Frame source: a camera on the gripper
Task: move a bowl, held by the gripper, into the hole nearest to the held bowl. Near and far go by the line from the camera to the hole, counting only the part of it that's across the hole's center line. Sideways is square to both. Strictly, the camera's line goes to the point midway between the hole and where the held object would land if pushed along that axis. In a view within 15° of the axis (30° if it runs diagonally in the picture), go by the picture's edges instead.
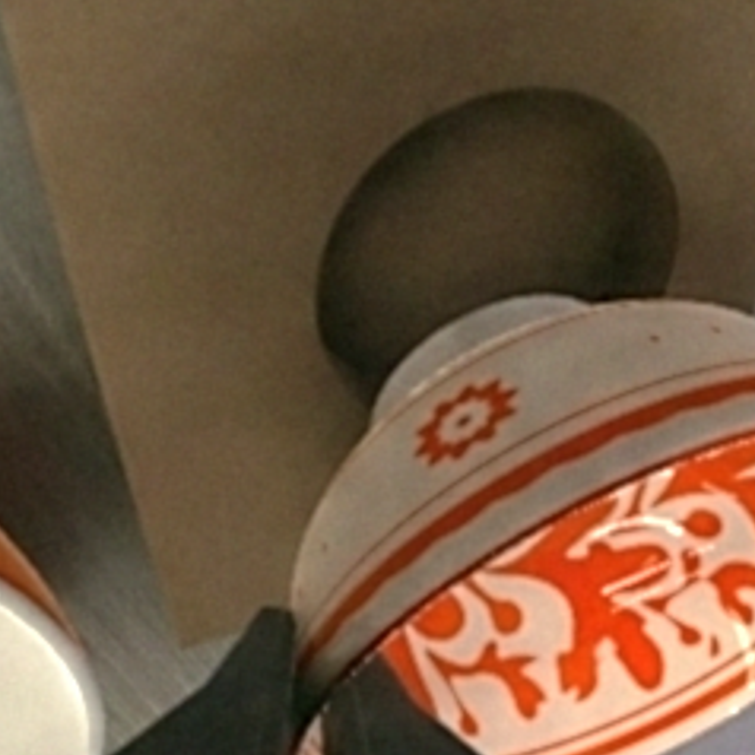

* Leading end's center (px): (496, 397)
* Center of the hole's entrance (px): (509, 276)
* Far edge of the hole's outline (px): (588, 388)
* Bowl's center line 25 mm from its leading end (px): (554, 500)
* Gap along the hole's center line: 6.3 mm
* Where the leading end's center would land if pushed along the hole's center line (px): (483, 378)
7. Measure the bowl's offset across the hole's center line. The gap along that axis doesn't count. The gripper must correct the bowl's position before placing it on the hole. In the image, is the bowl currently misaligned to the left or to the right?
To the left
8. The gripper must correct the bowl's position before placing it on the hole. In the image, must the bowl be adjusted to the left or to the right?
To the right
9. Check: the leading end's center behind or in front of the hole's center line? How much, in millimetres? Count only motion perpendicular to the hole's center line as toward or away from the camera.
15.9 mm behind
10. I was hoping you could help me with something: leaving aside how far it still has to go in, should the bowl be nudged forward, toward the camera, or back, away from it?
forward
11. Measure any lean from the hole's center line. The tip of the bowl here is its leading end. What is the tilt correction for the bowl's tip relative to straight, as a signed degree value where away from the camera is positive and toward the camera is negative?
+8°
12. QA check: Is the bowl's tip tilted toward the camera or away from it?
The tip is tilted 8° toward the camera.
